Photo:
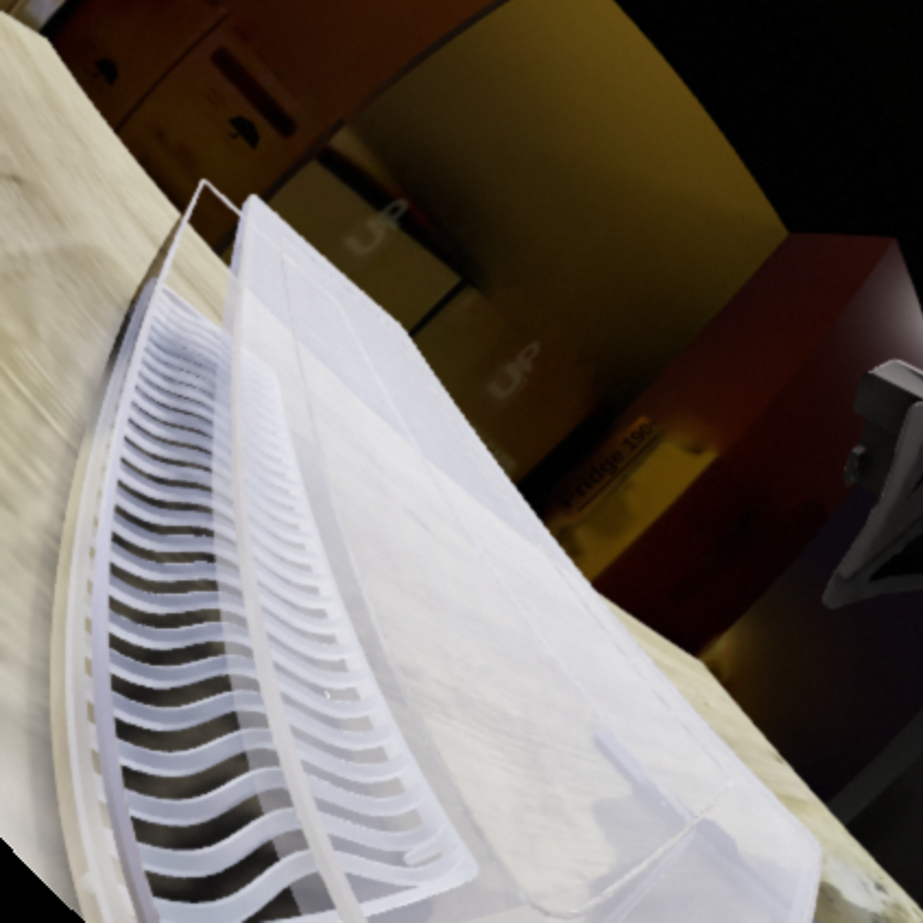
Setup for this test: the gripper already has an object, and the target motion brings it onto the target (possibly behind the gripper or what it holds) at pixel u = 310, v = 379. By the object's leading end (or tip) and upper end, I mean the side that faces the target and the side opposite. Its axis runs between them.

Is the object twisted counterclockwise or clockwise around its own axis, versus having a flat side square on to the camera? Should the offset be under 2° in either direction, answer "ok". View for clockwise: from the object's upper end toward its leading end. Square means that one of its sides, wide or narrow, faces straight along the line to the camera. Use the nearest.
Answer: counterclockwise

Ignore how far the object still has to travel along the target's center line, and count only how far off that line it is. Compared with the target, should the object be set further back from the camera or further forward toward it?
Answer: Further back

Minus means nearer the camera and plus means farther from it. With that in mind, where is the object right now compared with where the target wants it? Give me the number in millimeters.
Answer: -7.1 mm

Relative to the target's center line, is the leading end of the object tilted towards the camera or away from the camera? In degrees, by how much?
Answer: away, 1°

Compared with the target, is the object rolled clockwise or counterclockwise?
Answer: clockwise

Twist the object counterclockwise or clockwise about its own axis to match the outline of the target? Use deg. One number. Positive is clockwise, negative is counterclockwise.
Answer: -3
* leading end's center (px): [392, 436]
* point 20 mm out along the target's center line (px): [357, 328]
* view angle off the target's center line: 73°
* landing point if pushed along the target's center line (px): [375, 453]
